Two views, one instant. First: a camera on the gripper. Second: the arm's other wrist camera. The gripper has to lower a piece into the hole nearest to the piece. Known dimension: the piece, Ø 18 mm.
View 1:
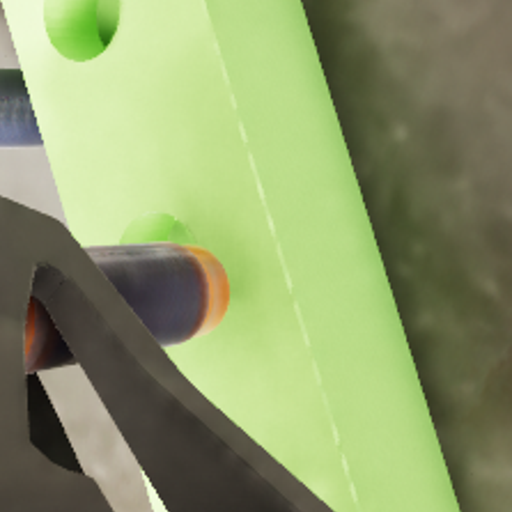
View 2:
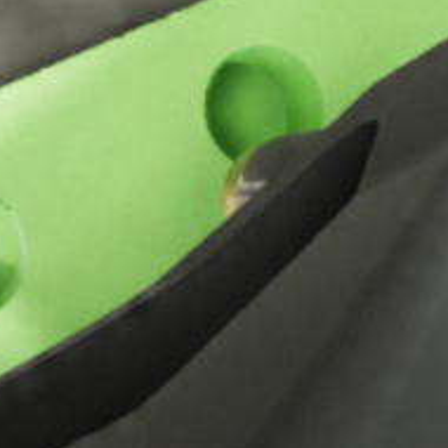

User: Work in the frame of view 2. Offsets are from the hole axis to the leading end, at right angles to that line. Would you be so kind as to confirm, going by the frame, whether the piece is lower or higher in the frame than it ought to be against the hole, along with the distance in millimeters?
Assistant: Lower, 13.7 mm
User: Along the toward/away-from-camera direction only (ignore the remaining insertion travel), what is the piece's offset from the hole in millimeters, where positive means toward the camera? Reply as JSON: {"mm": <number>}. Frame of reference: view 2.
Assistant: {"mm": 4.0}
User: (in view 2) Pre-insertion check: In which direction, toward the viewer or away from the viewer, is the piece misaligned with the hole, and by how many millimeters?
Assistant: Toward the viewer, 4.0 mm
